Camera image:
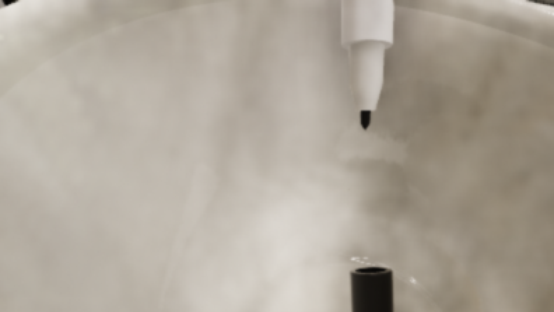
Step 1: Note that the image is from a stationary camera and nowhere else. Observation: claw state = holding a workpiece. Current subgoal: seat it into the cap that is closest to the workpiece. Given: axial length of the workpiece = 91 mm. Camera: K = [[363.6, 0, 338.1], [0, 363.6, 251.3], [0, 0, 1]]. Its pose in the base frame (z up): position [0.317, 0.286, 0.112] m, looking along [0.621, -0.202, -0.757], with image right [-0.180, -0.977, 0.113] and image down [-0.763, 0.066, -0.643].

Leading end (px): (365, 130)
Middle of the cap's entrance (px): (370, 270)
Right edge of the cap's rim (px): (386, 269)
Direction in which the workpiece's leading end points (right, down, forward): [0.00, 0.95, 0.31]
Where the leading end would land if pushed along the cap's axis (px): (370, 274)
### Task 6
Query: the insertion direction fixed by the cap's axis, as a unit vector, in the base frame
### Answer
[-0.70, 0.00, -0.72]
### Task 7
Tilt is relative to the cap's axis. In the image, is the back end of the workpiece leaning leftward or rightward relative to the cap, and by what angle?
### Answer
Rightward, 3°
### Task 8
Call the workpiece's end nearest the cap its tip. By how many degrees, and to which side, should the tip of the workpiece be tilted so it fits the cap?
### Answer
3° to the right
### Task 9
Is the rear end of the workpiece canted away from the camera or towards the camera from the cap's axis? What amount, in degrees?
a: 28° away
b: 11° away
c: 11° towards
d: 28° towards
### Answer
c
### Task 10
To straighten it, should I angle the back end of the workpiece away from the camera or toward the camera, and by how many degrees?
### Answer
Away from the camera, 11 degrees
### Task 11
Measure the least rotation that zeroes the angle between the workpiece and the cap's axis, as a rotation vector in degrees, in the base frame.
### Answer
[0, 12, 0]
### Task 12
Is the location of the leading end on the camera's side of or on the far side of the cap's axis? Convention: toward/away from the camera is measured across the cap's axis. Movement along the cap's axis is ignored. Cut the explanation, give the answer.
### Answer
Camera's side
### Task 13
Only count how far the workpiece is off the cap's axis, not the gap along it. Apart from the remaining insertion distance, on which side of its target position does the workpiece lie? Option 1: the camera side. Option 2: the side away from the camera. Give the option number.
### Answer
1
